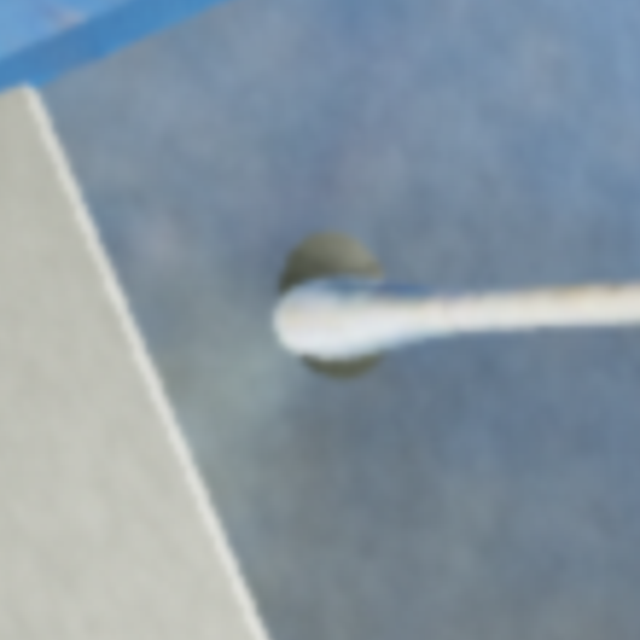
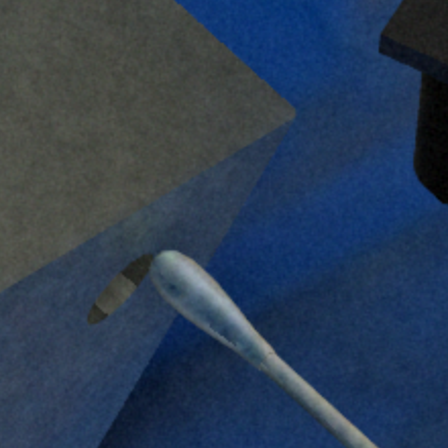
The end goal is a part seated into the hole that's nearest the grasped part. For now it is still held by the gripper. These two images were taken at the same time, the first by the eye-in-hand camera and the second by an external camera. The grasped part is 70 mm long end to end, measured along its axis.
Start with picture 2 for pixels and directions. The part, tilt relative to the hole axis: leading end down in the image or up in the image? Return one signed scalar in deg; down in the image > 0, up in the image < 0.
0

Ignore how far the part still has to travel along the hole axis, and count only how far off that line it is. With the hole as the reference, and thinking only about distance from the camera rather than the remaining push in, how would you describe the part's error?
Closer to the camera than the target

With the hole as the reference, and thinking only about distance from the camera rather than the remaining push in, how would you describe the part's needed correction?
Further from the camera

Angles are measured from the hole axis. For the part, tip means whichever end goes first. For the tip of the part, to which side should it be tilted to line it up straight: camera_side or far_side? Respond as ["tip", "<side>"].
["tip", "camera_side"]

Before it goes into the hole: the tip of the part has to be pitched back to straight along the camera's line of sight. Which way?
Toward the lens
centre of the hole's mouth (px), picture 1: [337, 305]
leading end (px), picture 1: [288, 319]
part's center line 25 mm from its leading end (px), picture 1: [589, 304]
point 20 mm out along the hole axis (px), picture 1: [579, 249]
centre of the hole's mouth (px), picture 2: [120, 289]
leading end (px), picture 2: [156, 259]
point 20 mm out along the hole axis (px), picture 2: [272, 430]
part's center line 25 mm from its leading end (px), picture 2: [344, 430]
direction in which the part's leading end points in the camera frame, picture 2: [-0.70, -0.64, 0.31]
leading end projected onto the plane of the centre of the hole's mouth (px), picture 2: [146, 250]
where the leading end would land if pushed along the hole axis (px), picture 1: [274, 323]

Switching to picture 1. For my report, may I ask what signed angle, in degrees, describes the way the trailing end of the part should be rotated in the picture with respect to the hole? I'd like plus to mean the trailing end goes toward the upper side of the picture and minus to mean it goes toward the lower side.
+6°

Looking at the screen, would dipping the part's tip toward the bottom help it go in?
Yes
